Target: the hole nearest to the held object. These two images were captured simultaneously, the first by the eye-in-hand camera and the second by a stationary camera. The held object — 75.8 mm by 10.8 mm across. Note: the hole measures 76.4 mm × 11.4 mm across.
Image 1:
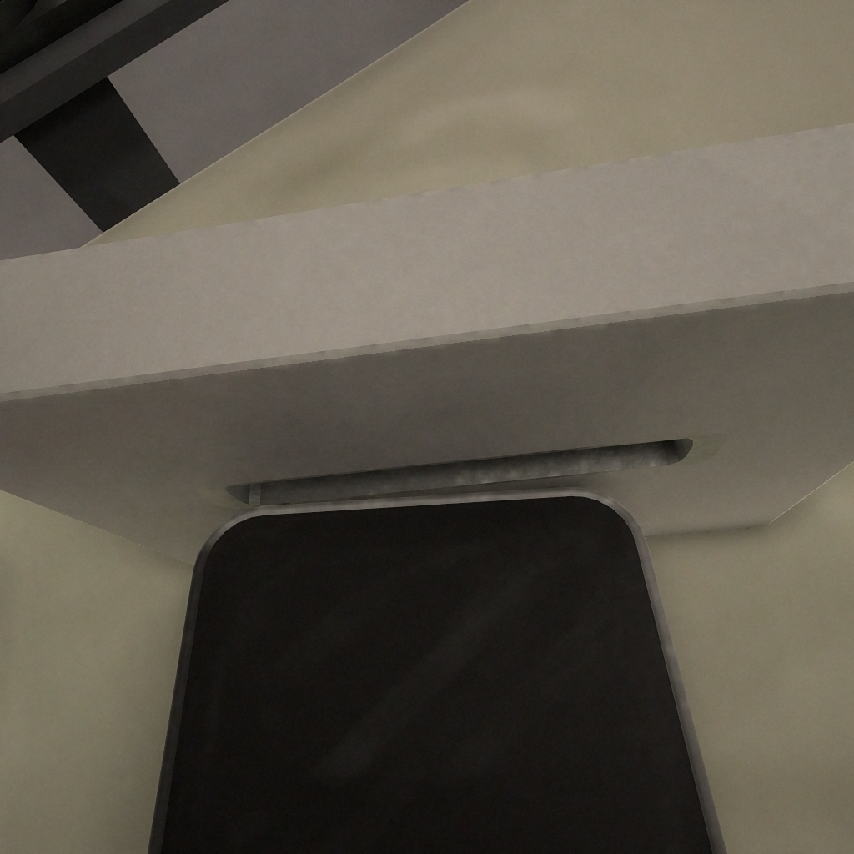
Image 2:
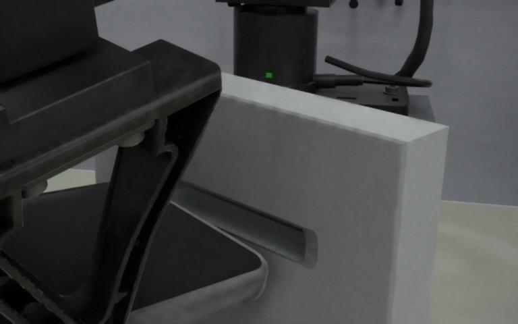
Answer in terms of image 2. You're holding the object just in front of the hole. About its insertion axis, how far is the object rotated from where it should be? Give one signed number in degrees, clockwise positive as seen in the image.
+7°

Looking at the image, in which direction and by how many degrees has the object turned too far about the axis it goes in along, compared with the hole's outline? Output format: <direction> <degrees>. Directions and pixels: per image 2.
clockwise 7

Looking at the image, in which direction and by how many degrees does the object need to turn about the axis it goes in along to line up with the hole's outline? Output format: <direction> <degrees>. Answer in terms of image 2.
counterclockwise 7

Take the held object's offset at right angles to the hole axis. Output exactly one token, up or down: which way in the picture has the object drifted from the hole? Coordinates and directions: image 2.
down

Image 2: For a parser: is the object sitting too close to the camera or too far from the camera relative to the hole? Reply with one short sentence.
It is too far from the camera.

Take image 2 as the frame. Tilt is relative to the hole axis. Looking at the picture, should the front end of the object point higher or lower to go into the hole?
higher

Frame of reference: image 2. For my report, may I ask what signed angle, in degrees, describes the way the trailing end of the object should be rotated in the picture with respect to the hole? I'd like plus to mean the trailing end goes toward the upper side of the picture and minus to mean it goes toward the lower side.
-5°

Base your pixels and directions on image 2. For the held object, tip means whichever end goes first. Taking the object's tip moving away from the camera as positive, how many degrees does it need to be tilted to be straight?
-5°

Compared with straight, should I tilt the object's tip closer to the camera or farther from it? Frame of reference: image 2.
Closer to the camera.
